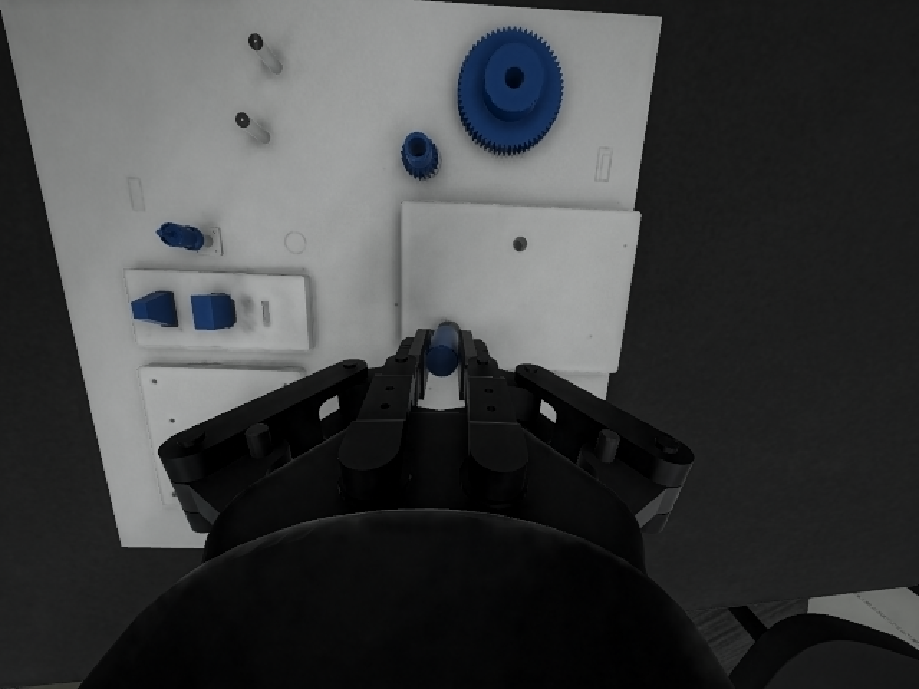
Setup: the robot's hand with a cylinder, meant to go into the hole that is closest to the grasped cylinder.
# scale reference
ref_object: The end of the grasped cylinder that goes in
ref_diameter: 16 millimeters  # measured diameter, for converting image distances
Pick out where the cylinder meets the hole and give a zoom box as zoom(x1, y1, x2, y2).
zoom(360, 260, 510, 410)
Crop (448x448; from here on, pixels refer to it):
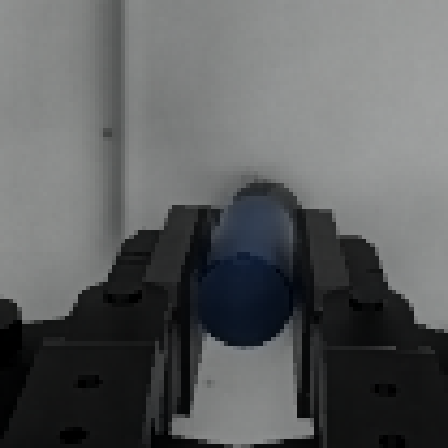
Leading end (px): [255, 230]
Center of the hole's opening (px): [264, 218]
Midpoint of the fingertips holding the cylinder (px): [250, 272]
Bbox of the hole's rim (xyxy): [227, 181, 301, 254]
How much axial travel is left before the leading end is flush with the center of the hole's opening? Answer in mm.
Unclear when looking along the axis: about 0 to 11 mm. A look from the side would settle it.
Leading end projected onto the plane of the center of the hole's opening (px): [256, 224]
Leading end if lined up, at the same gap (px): [264, 224]
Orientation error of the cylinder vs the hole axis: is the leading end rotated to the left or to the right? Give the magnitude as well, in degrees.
0°
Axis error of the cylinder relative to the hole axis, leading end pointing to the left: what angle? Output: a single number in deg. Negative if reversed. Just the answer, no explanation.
0
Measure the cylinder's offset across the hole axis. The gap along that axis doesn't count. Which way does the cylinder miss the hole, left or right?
left
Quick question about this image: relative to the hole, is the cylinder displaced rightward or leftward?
It's displaced leftward.
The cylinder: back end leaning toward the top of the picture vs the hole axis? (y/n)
No
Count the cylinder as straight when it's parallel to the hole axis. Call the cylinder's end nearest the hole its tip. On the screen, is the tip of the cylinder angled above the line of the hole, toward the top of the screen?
Yes
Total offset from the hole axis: 2.3 mm
